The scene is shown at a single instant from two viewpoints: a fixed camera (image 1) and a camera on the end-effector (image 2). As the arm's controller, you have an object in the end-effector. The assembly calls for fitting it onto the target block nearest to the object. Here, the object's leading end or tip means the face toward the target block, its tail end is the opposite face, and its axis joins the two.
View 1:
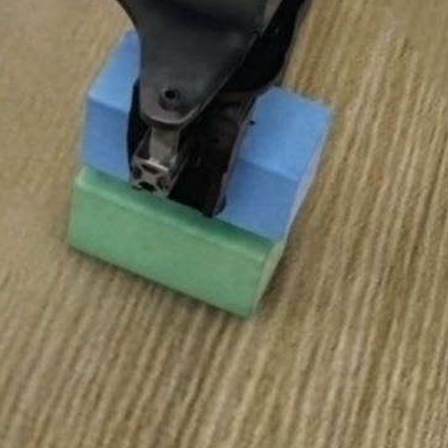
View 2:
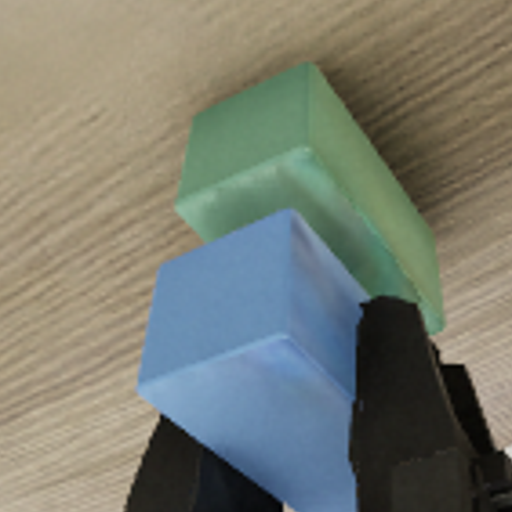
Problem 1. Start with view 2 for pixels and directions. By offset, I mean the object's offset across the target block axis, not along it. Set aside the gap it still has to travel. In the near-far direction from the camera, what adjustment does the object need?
Move it nearer the camera.
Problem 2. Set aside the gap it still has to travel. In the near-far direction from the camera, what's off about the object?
It's too far from the camera.
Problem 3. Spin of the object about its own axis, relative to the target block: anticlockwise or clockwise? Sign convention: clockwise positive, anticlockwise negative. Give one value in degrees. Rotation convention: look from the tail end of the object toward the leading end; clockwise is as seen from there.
1
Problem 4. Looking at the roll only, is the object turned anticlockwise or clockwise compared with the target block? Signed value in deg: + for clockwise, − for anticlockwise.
1
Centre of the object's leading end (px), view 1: (197, 169)
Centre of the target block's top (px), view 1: (186, 183)
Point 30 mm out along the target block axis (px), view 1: (200, 112)
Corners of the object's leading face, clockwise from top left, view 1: (118, 96), (316, 174), (281, 246), (76, 164)
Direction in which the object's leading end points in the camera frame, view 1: [-0.14, 0.57, 0.81]
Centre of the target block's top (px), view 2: (319, 275)
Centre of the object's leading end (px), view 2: (314, 331)
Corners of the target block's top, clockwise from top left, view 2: (166, 210), (299, 143), (452, 329), (334, 374)
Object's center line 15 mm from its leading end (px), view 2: (313, 395)
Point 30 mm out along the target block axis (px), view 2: (317, 401)
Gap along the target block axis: 11 mm
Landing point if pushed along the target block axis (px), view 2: (315, 289)
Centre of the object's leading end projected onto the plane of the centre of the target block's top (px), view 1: (192, 194)
